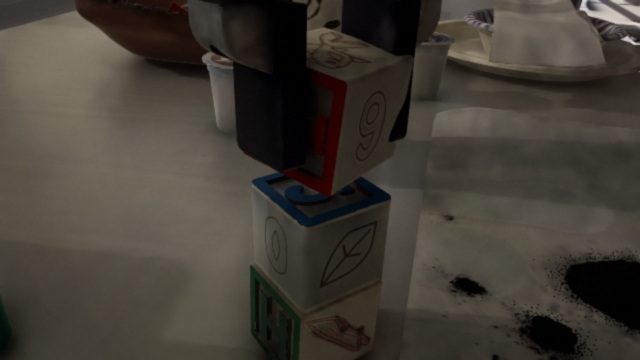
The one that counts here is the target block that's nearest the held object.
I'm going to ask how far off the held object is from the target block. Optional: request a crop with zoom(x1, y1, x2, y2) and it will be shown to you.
zoom(110, 10, 420, 320)
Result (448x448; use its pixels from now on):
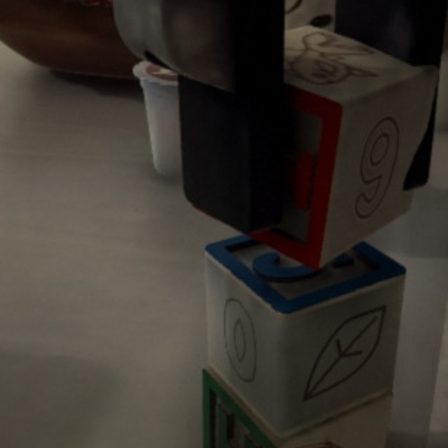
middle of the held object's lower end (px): [302, 210]
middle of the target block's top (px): [304, 256]
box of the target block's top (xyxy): [201, 212, 410, 313]
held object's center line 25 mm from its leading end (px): [319, 84]
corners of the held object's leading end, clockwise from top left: [190, 206], [290, 162], [408, 214], [318, 272]
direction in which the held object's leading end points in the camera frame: [-0.11, 0.85, 0.52]
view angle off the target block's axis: 61.0°
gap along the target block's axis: 10.2 mm
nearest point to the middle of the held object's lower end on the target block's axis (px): [306, 209]
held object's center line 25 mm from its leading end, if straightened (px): [308, 81]
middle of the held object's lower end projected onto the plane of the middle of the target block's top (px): [300, 257]

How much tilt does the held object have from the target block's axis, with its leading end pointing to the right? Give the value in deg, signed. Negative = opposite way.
-4.2

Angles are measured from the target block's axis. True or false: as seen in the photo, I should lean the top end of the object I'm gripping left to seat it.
True

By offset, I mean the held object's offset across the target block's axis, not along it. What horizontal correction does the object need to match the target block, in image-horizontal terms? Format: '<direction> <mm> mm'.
right 0.7 mm

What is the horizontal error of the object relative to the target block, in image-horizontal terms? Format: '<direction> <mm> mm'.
left 0.7 mm

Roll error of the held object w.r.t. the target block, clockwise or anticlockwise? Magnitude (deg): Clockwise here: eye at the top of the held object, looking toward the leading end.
anticlockwise, 17.9°

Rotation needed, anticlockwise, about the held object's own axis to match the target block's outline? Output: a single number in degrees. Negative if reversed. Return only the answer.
-17.9

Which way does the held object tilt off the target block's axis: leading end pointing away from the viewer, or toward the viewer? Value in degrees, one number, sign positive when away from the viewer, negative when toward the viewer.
3.2

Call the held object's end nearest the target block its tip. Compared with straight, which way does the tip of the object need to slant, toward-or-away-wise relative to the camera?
Toward the camera

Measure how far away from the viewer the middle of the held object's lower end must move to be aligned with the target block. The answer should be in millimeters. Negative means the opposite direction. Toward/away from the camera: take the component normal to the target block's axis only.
0.4

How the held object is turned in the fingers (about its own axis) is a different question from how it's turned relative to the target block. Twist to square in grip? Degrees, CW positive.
+14.5°

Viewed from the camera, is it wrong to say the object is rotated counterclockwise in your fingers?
No
